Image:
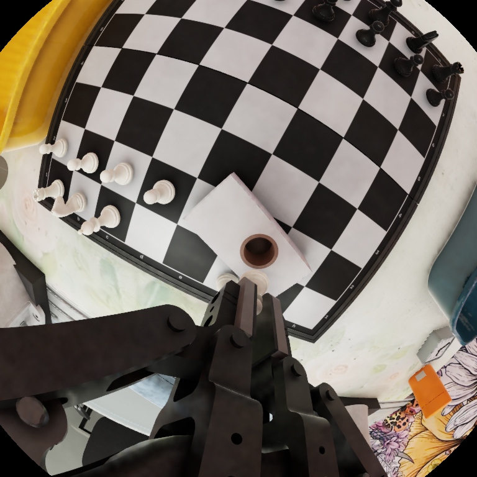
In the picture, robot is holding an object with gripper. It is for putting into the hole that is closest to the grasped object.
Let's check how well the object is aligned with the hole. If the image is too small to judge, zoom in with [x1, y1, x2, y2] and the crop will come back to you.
[200, 220, 300, 320]
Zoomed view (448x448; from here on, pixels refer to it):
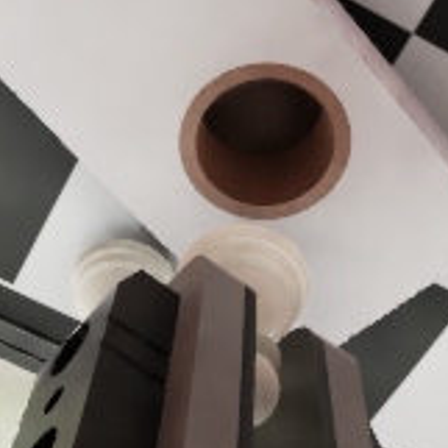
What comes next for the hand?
Move the object 4 mm to the right and 12 mm toward the viewer. Then push it straight in.
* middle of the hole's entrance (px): (265, 144)
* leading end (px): (242, 278)
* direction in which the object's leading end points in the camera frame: [0.08, -0.35, 0.93]
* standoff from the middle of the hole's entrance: 14 mm
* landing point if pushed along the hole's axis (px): (240, 223)
